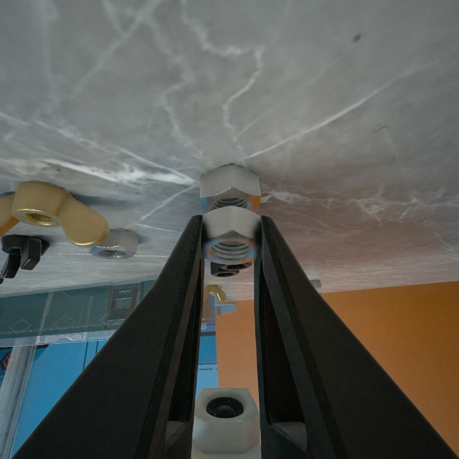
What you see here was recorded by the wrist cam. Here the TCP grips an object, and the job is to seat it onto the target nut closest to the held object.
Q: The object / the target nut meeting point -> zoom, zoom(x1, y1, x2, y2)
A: zoom(180, 160, 290, 270)
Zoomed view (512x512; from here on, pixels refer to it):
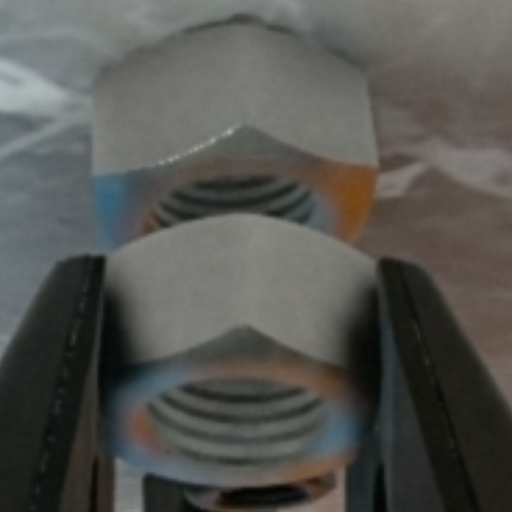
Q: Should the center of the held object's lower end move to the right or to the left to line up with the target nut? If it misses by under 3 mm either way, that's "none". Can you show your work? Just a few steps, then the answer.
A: Leading end at (238, 299), target nut at (234, 226)
Gap along the axis ≈ 6.9 mm
Pushed straight on, it lands at (232, 227)
Its miss has a component of 2.1 px to the left
Scale that way ≈ 11.51 px/mm
Offset = 2.1 / 11.51 = 0.2 mm
=> none
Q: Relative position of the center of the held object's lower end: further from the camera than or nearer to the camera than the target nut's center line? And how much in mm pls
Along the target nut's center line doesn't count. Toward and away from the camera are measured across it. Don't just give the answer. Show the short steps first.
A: Leading end at (238, 299), target nut at (234, 226)
Gap along the axis ≈ 6.9 mm
Pushed straight on, it lands at (232, 227)
Its miss has a component of 0.8 px further from the camera
Scale that way ≈ 5.6 px/mm
Offset = 0.8 / 5.6 = 0.1 mm
=> further, 0.1 mm
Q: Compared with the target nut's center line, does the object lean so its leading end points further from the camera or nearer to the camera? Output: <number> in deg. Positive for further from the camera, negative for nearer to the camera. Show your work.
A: If it were straight, the object would be seen about 65° from end-on
It's seen about 56° from end-on
Its tail end leans 65 - 56 = 9° nearer to the camera, so its leading end points further from the camera
=> 9
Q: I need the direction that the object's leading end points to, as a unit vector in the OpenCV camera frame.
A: [0.01, -0.84, 0.54]
